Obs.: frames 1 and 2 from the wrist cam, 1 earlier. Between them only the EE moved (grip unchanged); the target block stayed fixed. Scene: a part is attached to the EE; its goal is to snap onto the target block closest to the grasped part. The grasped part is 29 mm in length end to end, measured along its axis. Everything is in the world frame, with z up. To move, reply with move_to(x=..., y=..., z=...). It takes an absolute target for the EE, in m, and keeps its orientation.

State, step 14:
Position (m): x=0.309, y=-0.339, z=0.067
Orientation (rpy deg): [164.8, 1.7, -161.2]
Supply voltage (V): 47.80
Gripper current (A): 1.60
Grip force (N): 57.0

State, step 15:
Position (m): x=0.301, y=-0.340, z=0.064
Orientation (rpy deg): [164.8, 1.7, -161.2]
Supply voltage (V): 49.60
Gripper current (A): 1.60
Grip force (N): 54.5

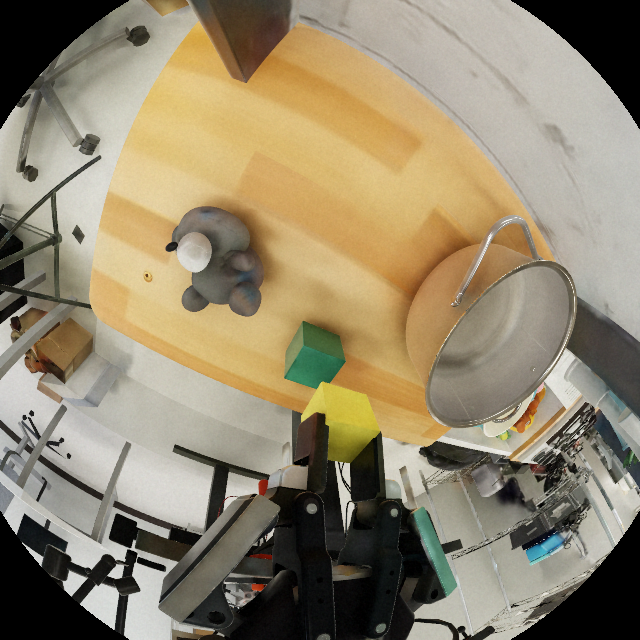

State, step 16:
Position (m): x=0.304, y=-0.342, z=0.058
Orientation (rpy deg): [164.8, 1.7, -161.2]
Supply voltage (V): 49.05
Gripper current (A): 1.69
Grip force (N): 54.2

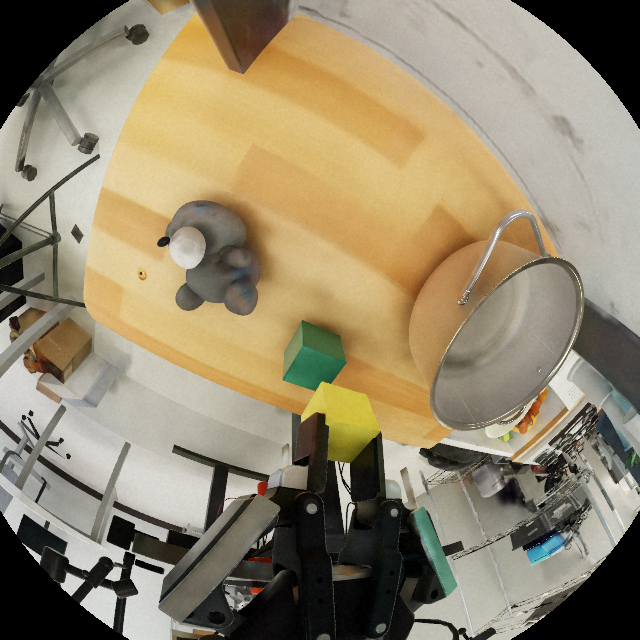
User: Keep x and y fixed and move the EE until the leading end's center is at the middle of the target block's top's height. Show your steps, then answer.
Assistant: Now at x=0.304, y=-0.342, z=0.058
Move by x=0.000, y=0.000, z=-0.017
x: 0.304 + 0.000 = 0.304
y: -0.342 + 0.000 = -0.342
z: 0.058 - 0.017 = 0.041
=> move_to(x=0.304, y=-0.342, z=0.041)
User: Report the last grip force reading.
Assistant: 54.2 N
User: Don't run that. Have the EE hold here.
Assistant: move_to(x=0.304, y=-0.342, z=0.058)
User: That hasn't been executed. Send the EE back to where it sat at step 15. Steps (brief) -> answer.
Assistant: Now at x=0.304, y=-0.342, z=0.058
Move by x=-0.003, y=0.002, z=0.006
x: 0.304 - 0.003 = 0.301
y: -0.342 + 0.002 = -0.340
z: 0.058 + 0.006 = 0.064
=> move_to(x=0.301, y=-0.340, z=0.064)
